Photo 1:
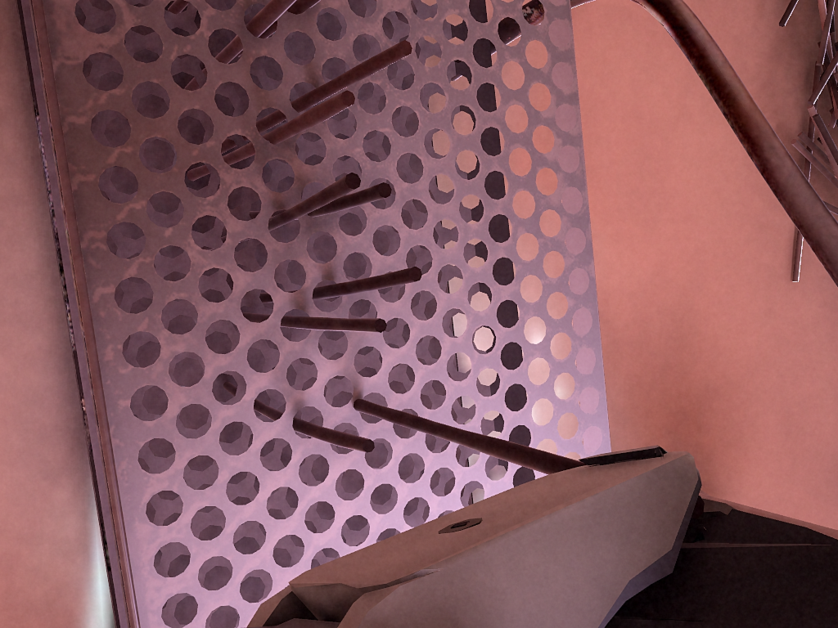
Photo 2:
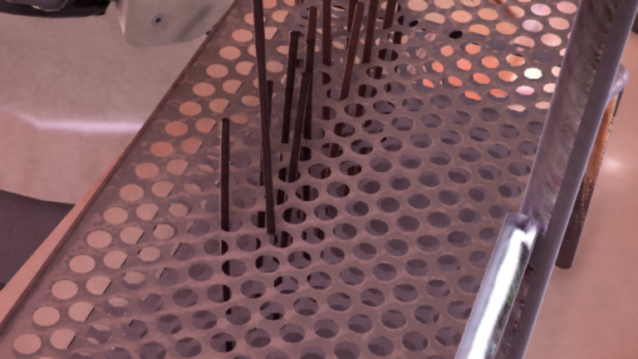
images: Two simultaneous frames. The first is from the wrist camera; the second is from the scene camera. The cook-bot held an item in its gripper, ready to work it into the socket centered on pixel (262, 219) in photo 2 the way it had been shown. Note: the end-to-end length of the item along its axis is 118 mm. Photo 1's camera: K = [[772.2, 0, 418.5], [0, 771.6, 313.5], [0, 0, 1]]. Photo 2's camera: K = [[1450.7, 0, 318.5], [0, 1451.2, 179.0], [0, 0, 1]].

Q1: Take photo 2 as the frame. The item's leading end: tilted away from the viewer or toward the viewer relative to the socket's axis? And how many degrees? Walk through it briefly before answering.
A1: If it were straight, the item would be seen about 45° from end-on
It's seen about 50° from end-on
Its rear end leans 50 - 45 = 5° away from the viewer, so its leading end points toward the viewer
=> Toward, 5°
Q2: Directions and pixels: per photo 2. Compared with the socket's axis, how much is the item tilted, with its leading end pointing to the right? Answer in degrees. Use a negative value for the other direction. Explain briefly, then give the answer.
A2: Leading end at x=271, y=231
50 mm back along its center line: x=264, y=106
If it were straight, that would be at x=278, y=115
The difference has a component of 14.4 px to the left
At about 3.27 px/mm, that's 14.4 / 3.27 = 4.4 mm
Its rear end leans asin(4.4 / 50) = 5° that way, so its leading end points to the right
=> 5
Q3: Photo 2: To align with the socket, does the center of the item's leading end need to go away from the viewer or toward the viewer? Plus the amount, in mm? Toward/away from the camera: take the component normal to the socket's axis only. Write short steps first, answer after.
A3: Photo 2: leading end at x=271, y=231, socket at x=262, y=219
Photo 1: leading end at x=359, y=405, socket at x=338, y=391
Let g be the gap along the axis, d the offset away from photo 2's camera, and s the offset to the right in photo 2
s ≈ 3.2 mm
In photo 2 it looks -3.8 mm out along the axis: 0.72 g + 0.7 d = -3.8
In photo 1 it looks 5.9 mm out along the axis: 0.42 g - 0.64 d + 0.65 s = 5.9
Solving: g = 0.3 mm, d = -5.8 mm
=> Away, 5.8 mm
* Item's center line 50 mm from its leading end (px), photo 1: x=441, y=430
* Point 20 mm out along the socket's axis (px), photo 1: x=374, y=401
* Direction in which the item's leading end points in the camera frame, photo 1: [-0.39, 0.01, 0.92]
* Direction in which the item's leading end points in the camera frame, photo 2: [0.03, 0.79, 0.61]
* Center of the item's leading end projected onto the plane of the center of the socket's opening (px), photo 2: x=271, y=232
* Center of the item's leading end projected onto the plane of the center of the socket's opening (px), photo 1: x=358, y=404
